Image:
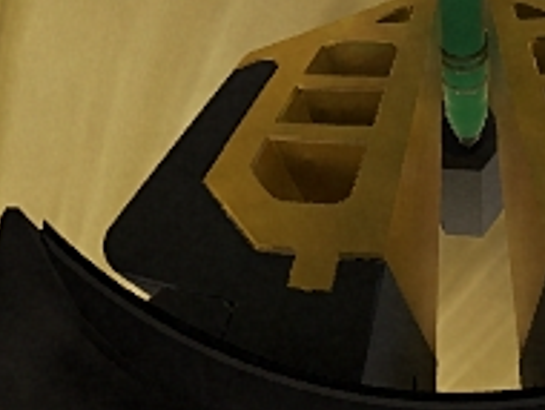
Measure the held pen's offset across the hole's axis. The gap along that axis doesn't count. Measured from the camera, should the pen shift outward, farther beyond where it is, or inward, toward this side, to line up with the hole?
Outward
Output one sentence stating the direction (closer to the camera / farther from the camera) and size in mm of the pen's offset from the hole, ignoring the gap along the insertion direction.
The pen is 3.4 mm closer to the camera.
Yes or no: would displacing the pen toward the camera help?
No
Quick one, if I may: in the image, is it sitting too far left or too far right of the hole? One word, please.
right
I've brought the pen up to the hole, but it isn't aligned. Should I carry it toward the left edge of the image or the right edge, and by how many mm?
The left edge, 1.8 mm
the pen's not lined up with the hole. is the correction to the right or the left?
to the left
